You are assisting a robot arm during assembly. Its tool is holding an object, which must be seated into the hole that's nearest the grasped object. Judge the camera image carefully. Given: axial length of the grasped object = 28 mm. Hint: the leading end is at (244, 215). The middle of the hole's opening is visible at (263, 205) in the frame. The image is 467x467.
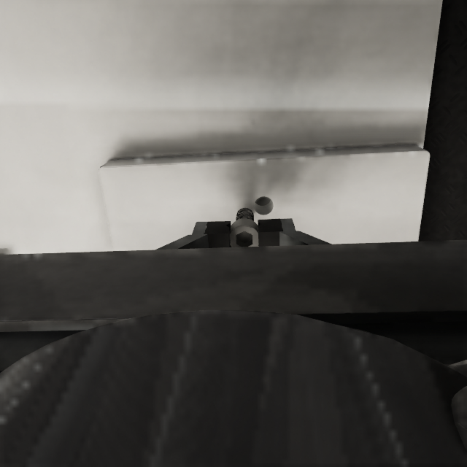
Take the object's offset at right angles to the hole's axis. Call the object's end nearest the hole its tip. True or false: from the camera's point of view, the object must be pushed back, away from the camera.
False
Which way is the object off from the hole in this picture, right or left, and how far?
Left, 9.3 mm
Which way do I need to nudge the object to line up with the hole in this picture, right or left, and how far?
Right, 9.3 mm
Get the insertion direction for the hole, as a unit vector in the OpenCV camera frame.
[0.02, -0.38, 0.92]
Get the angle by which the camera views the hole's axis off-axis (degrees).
19°
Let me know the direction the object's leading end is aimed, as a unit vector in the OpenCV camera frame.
[0.04, -0.39, 0.92]
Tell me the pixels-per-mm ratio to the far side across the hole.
2.0
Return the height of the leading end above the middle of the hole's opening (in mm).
2.1 mm
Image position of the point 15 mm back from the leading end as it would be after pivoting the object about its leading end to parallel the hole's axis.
(245, 227)
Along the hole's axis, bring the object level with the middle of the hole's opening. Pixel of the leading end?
(244, 214)
